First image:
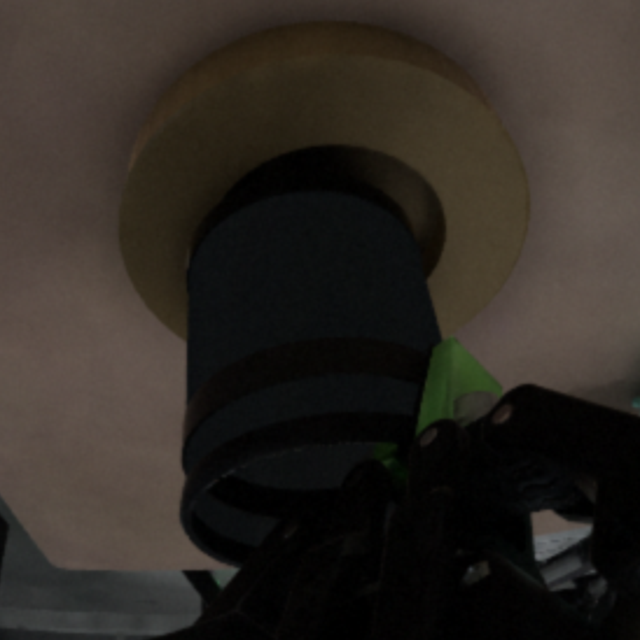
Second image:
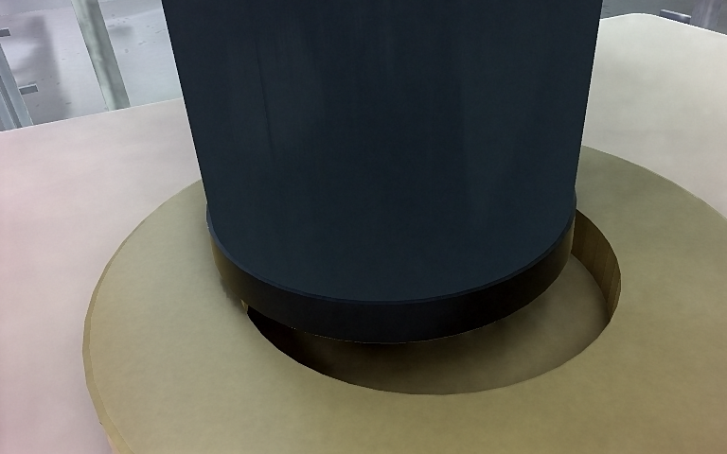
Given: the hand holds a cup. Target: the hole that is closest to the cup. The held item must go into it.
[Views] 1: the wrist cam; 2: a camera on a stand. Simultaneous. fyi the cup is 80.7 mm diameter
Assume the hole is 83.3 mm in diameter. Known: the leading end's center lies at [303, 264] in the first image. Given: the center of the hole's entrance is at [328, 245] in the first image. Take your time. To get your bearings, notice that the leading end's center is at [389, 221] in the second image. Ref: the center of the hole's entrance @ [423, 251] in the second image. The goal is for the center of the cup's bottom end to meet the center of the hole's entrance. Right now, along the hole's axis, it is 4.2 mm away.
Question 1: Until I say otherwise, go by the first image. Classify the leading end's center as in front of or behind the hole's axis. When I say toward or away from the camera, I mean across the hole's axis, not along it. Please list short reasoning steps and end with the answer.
The first image: leading end at [303, 264], hole at [328, 245]
The second image: leading end at [389, 221], hole at [423, 251]
Let g be the gap along the axis, d the offset away from the first image's camera, and s the offset to the right in the first image
s ≈ -9.4 mm
In the first image it looks 5.1 mm out along the axis: 0.66 g + 0.75 d + 0.02 s = 5.1
In the second image it looks 6.9 mm out along the axis: 0.81 g - 0.31 d - 0.49 s = 6.9
Solving: g = 4.1 mm, d = 3.4 mm
=> behind
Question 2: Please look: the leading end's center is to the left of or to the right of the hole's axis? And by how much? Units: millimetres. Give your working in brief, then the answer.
Leading end at [303, 264], hole at [328, 245]
Gap along the axis ≈ 4.2 mm
Pushed straight in, it lands at [302, 256]
Its miss has a component of 26.9 px to the left
Scale that way ≈ 2.86 px/mm
Offset = 26.9 / 2.86 = 9.4 mm
=> left, 9.4 mm
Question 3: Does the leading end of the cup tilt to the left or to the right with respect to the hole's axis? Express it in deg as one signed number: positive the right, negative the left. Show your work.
Leading end at [303, 264]
50 mm back along its center line: [317, 377]
If it were straight, that would be at [314, 376]
The difference has a component of 3.0 px to the right
At about 3.37 px/mm, that's 3.0 / 3.37 = 0.9 mm
Its back end leans asin(0.9 / 50) = 1° that way, so its leading end points to the left
=> -1
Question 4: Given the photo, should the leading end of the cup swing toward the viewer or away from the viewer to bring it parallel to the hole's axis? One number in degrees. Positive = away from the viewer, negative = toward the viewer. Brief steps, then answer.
Leading end at [303, 264]
50 mm back along its center line: [317, 377]
If it were straight, that would be at [314, 376]
The difference has a component of 2.0 px away from the viewer
At about 2.08 px/mm, that's 2.0 / 2.08 = 1.0 mm
Its back end leans asin(1.0 / 50) = 1° that way, so its leading end points toward the viewer
=> 1
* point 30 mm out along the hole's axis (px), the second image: [424, 128]
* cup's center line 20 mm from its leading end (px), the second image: [386, 143]
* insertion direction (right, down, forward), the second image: [0.05, 0.84, 0.55]
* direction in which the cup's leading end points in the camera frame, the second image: [0.06, 0.82, 0.57]
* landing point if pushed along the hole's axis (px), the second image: [390, 235]
